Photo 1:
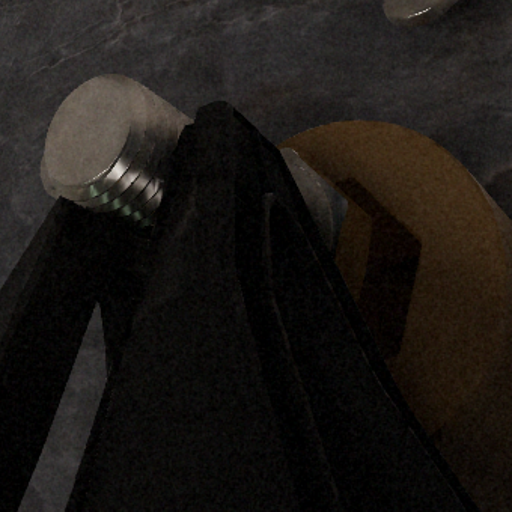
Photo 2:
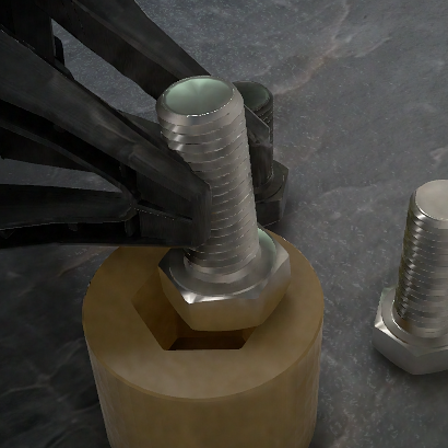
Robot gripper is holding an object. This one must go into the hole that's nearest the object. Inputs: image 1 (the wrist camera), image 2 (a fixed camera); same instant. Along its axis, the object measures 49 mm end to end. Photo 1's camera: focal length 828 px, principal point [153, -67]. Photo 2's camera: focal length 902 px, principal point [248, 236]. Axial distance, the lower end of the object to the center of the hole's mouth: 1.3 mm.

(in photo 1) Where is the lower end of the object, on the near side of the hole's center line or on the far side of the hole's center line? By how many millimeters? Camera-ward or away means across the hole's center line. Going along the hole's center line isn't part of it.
5.4 mm to the far side
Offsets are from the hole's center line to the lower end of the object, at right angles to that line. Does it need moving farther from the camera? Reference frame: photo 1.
No.
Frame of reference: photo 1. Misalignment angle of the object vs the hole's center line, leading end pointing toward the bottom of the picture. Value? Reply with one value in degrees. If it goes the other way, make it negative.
-4
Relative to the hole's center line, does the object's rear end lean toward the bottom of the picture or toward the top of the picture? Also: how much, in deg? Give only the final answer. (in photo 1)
4° down
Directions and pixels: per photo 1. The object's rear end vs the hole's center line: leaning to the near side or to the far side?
near side
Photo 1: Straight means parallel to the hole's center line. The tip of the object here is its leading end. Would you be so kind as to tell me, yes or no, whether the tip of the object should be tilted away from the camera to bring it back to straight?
No
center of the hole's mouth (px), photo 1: [326, 275]
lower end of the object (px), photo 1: [295, 255]
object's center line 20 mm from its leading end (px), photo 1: [223, 211]
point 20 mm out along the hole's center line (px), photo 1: [255, 218]
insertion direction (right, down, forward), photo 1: [0.59, 0.61, 0.53]
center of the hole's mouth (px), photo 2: [203, 299]
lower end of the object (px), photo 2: [227, 290]
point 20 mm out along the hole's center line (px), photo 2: [198, 233]
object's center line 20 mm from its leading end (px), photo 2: [217, 219]
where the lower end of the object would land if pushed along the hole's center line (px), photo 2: [227, 294]
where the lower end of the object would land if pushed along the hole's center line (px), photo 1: [300, 258]
